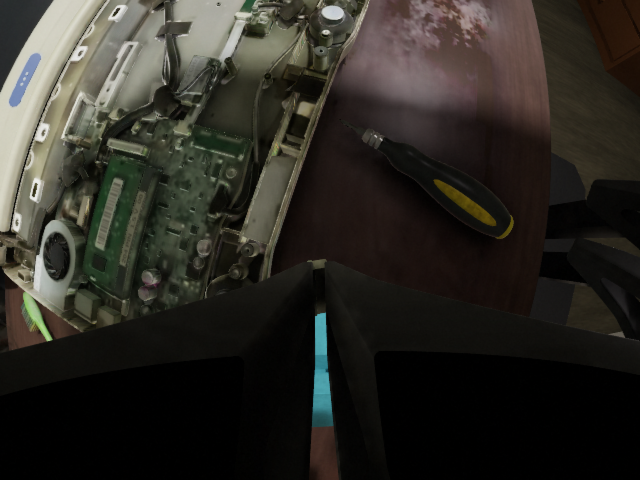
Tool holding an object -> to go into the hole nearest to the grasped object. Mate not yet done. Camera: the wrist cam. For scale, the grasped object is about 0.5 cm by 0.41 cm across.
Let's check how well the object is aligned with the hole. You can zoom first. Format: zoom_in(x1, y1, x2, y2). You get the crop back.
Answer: zoom_in(210, 260, 410, 460)
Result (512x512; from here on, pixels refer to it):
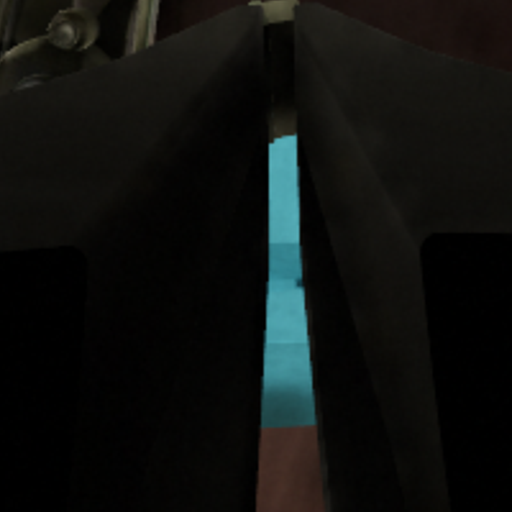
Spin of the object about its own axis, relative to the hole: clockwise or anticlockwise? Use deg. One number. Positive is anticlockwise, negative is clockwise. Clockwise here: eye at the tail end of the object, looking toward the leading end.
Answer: 10.6
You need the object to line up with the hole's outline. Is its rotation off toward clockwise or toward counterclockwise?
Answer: It's off toward counterclockwise.
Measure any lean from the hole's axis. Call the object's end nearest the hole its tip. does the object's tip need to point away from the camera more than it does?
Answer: no
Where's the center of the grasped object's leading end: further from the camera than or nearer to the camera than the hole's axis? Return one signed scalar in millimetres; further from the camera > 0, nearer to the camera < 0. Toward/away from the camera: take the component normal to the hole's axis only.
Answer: -1.5
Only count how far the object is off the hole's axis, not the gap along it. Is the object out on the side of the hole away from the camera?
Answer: No
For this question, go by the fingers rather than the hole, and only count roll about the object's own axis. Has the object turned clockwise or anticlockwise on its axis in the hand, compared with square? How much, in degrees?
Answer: Anticlockwise, 12.3°
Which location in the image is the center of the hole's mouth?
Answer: (290, 266)
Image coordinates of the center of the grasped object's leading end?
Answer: (281, 128)
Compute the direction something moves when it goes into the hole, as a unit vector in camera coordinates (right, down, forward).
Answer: [0.04, 0.85, 0.53]
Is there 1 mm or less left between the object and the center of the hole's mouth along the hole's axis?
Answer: No
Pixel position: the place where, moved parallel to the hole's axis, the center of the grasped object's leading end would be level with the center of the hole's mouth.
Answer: (290, 274)
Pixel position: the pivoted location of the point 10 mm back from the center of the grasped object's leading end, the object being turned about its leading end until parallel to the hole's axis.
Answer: (277, 63)
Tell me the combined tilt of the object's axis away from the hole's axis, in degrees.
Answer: 2.4°
